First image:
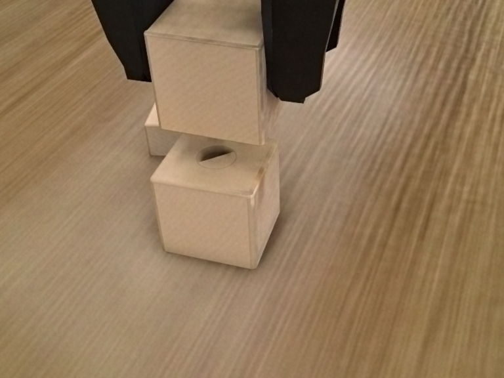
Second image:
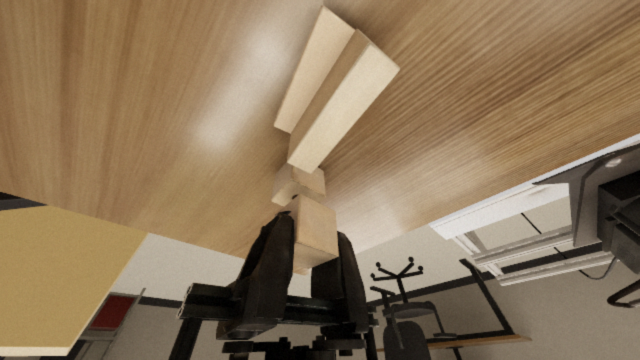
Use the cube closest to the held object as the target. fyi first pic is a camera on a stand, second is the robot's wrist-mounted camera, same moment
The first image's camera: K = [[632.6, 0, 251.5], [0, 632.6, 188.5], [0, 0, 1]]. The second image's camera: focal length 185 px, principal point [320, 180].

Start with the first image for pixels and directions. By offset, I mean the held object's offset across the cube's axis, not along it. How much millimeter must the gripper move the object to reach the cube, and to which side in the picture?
4.6 mm to the left

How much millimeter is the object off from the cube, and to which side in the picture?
4.6 mm to the right

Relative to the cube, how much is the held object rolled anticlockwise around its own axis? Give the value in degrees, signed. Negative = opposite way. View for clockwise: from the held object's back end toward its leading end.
-1

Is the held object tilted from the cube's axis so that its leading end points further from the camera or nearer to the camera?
further

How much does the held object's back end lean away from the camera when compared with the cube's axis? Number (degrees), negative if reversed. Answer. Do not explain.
-3

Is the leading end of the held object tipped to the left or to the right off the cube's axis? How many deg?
0°

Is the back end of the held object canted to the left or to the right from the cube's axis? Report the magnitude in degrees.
0°

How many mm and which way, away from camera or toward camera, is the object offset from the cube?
4.0 mm away from the camera.

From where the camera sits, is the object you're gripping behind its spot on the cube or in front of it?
Behind

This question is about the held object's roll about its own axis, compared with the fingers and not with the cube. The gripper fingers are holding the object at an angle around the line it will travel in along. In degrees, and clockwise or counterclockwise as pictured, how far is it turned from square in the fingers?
2 degrees, clockwise

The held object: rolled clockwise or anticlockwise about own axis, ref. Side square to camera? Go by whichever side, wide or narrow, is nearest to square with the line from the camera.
clockwise

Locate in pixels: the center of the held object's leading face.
[228, 108]

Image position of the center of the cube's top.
[216, 157]

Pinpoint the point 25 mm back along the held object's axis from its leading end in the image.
[221, 28]

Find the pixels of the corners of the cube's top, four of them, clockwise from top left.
[186, 124], [281, 137], [251, 195], [147, 178]

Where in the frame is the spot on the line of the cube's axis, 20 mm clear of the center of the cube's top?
[210, 98]

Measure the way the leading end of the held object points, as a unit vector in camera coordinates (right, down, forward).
[0.04, 0.75, 0.66]

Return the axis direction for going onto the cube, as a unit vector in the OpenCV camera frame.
[0.04, 0.79, 0.62]

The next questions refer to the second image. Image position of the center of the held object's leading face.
[305, 212]

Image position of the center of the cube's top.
[298, 199]

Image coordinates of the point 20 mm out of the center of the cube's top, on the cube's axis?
[297, 222]

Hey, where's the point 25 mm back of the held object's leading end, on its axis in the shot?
[304, 249]

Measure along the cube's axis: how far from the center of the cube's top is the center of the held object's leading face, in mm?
13.9 mm

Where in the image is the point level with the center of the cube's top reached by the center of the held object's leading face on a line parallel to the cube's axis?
[305, 197]

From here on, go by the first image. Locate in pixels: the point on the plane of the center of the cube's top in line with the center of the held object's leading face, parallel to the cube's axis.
[231, 148]
